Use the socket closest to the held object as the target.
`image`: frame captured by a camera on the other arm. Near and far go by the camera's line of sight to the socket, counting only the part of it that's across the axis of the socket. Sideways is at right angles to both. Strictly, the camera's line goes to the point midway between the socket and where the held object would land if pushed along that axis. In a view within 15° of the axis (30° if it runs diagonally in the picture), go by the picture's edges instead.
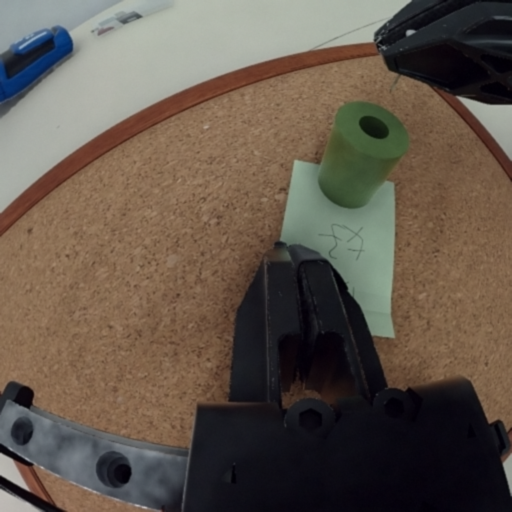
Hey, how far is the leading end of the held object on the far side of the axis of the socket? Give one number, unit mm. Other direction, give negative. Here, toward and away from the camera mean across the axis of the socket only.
0.8

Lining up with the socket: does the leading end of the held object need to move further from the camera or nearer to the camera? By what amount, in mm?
nearer, 0.8 mm

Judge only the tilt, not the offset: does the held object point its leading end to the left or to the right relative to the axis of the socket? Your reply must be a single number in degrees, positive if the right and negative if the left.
-3

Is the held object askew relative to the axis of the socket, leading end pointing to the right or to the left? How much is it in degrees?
left, 3°
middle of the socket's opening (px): [374, 126]
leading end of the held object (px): [389, 93]
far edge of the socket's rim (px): [378, 118]
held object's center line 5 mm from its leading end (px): [395, 82]
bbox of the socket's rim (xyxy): [358, 115, 389, 139]
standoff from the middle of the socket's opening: 15.9 mm
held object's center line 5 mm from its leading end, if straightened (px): [394, 81]
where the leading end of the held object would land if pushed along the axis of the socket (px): [374, 125]
